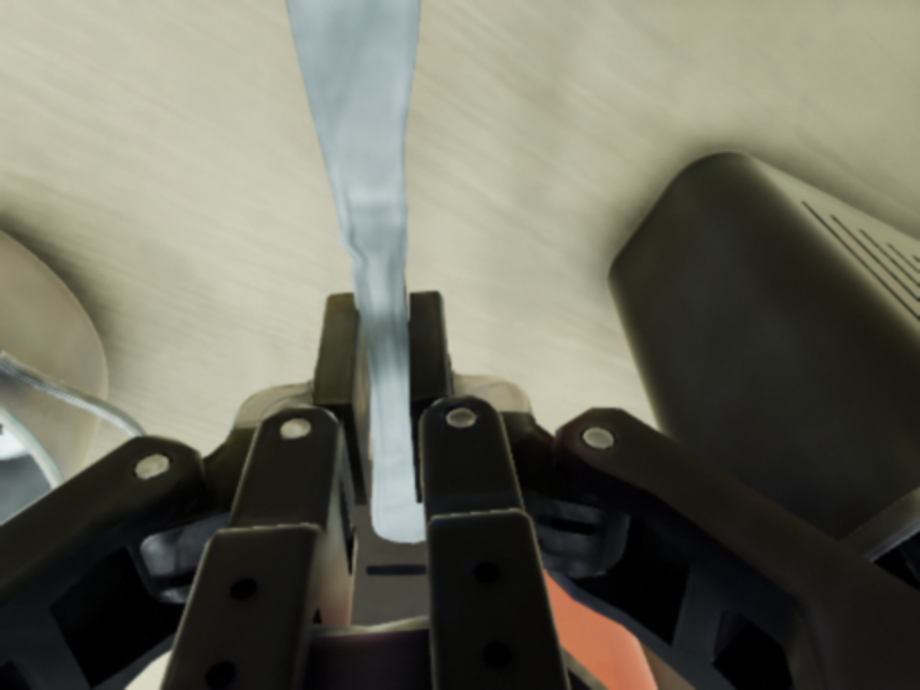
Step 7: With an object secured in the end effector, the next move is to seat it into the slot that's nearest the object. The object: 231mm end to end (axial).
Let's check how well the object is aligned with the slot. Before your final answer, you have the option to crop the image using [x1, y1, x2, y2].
[250, 320, 620, 690]
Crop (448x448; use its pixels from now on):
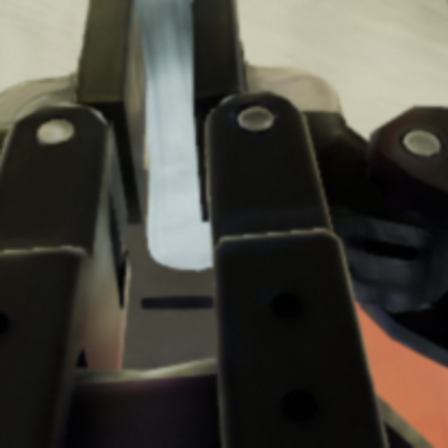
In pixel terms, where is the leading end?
[197, 265]
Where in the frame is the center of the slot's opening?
[181, 302]
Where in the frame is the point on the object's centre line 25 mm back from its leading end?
[190, 208]
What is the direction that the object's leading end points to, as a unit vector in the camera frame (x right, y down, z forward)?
[0.01, 0.69, 0.73]
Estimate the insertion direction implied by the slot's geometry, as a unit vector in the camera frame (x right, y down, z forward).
[-0.14, 0.74, 0.66]
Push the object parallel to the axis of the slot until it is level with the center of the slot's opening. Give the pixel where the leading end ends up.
[186, 330]
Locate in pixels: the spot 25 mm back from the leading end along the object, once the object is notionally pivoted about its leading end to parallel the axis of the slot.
[208, 200]
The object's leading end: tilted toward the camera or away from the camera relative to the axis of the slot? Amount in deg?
5.9° away
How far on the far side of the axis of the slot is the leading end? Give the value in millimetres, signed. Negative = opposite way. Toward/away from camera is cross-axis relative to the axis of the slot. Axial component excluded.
-7.5
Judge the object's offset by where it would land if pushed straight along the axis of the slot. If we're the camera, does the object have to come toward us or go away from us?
away from us
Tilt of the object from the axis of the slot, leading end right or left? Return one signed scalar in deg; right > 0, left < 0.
8.1
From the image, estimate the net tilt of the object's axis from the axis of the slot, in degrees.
10.0
